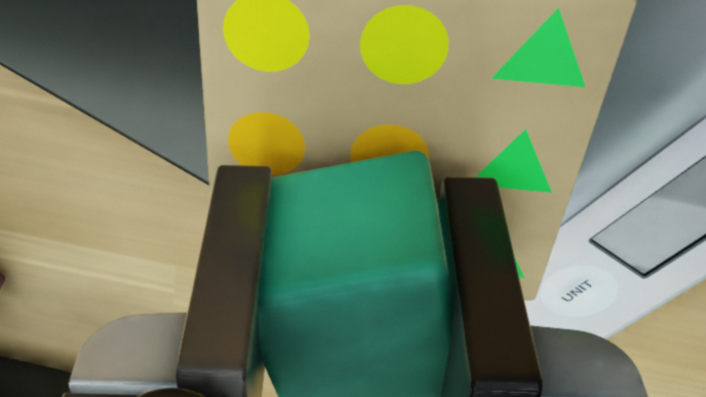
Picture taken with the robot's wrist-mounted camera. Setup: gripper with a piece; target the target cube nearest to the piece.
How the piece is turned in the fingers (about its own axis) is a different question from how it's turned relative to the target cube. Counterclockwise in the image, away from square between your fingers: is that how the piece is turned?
Yes
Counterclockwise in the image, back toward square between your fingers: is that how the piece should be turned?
No
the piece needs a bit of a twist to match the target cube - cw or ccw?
cw
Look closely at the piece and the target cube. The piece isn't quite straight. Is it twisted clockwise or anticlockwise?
anticlockwise
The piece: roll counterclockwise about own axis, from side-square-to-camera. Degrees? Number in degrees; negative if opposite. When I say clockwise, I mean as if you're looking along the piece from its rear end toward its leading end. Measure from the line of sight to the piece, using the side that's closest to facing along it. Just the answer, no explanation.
+10.9
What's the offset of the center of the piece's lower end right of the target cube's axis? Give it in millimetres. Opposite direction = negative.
-4
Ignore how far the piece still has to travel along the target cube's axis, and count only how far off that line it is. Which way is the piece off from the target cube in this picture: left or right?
left
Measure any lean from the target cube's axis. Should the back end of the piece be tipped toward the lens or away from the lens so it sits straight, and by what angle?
Away from the lens, 2.4°
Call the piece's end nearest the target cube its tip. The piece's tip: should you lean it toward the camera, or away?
toward
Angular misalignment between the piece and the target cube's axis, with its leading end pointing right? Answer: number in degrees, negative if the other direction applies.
-5.0
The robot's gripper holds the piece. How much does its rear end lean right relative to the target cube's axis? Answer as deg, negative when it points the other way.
+5.0
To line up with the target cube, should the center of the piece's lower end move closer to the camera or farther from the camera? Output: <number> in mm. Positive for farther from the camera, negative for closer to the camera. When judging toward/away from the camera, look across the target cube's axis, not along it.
-10
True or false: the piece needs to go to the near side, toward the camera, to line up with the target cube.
True
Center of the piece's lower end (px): (355, 227)
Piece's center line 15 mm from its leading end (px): (357, 297)
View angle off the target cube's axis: 37.0°
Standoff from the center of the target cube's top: 5 mm
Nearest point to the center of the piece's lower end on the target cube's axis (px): (388, 179)
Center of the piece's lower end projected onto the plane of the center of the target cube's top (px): (357, 204)
